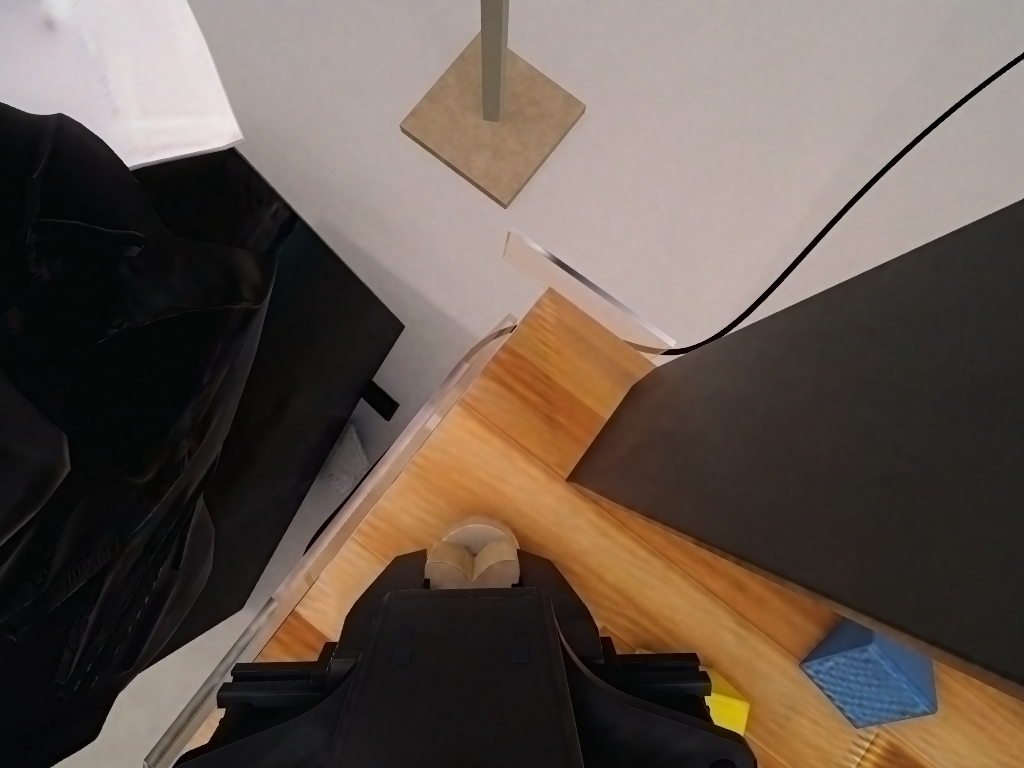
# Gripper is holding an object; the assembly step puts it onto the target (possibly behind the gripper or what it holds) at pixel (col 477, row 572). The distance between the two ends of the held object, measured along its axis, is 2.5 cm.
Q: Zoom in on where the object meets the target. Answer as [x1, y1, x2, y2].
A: [390, 420, 590, 620]
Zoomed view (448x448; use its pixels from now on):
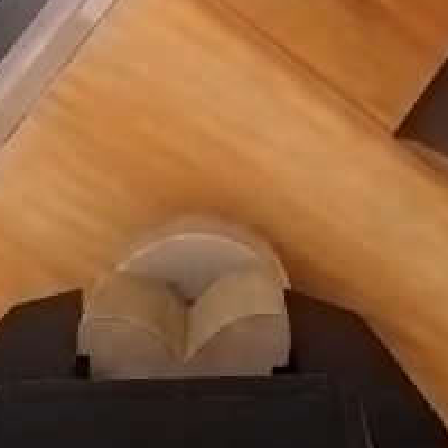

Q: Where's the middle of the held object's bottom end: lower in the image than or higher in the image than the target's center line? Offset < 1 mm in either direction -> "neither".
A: Lower

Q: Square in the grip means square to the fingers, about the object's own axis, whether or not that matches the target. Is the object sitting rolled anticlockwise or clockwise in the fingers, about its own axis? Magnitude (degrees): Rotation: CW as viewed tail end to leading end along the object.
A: 1 deg anticlockwise

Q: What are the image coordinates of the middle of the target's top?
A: (194, 341)

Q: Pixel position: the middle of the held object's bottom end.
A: (190, 361)

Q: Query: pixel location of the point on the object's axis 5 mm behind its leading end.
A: (189, 372)

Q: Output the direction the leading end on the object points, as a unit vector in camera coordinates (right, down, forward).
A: [-0.04, 0.06, 1.00]

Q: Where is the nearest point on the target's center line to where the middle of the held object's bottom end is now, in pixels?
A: (194, 347)

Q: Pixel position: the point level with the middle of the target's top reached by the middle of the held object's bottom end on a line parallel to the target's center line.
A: (191, 355)
